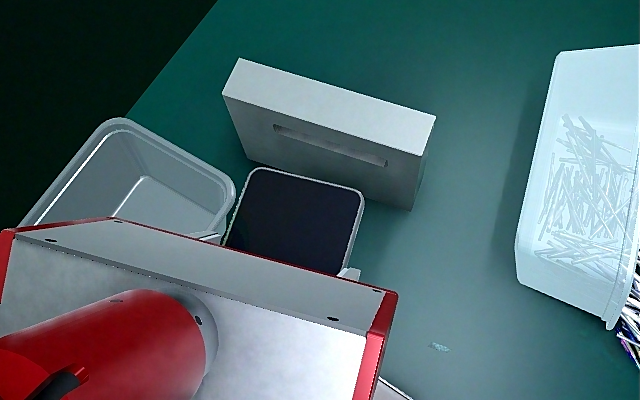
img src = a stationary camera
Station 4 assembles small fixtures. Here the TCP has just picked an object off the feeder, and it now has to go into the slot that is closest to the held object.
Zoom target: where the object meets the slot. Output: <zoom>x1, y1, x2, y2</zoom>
<zoom>180, 70, 410, 300</zoom>
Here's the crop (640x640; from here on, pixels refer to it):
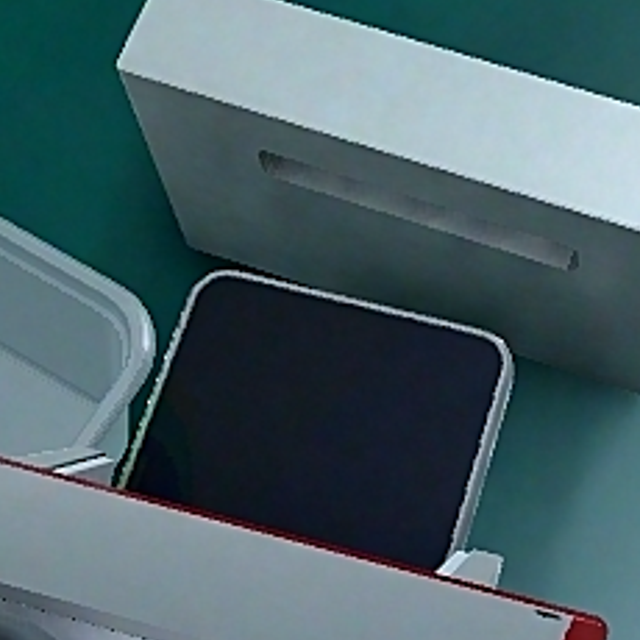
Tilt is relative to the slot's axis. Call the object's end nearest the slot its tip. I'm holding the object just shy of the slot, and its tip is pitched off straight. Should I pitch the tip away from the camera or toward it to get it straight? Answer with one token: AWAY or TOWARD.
TOWARD
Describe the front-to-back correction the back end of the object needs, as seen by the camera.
Leaning away from the camera
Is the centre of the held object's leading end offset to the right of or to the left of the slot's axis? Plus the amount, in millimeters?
Left, 3.6 mm
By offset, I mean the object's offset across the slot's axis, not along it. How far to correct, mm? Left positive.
-3.6 mm
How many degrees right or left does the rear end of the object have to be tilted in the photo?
4° left.
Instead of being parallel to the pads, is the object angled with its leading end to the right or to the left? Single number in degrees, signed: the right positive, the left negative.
0
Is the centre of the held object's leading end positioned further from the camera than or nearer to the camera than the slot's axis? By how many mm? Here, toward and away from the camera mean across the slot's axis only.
Nearer, 1.4 mm
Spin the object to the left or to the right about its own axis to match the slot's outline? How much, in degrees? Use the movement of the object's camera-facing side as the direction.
Right, 1°
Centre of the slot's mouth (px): (416, 210)
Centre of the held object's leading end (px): (360, 305)
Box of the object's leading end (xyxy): [219, 267, 503, 344]
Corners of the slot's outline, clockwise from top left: (256, 148), (579, 249), (577, 273), (263, 174)
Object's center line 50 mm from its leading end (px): (294, 501)
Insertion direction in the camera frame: [0.36, -0.88, 0.32]
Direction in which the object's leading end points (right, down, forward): [0.28, -0.88, 0.38]
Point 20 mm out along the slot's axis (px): (386, 283)
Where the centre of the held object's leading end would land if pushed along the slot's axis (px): (403, 202)
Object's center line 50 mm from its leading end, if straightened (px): (278, 499)
